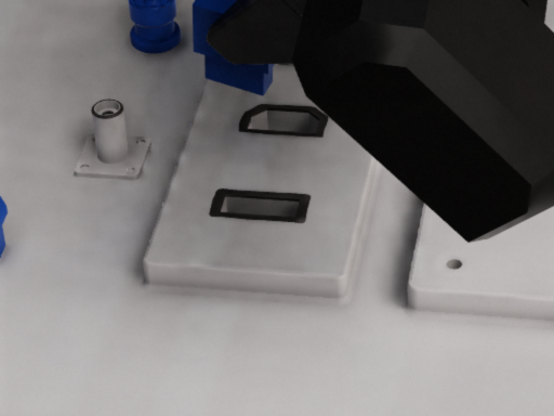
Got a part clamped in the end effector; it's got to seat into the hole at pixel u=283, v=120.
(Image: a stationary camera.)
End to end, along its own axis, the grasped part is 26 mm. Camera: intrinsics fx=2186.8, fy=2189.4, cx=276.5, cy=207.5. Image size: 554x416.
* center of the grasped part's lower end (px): (240, 77)
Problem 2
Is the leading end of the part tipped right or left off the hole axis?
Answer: left
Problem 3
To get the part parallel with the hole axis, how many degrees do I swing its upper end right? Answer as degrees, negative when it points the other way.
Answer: -3.2
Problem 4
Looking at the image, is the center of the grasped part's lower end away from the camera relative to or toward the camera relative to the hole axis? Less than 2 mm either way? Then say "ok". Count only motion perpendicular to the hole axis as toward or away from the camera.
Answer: ok
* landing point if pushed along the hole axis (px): (243, 124)
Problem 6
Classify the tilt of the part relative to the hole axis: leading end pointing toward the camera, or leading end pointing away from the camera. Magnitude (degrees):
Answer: away, 8.3°
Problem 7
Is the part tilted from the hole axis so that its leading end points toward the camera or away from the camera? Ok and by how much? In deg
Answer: away, 8.3°
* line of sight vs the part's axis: 47.4°
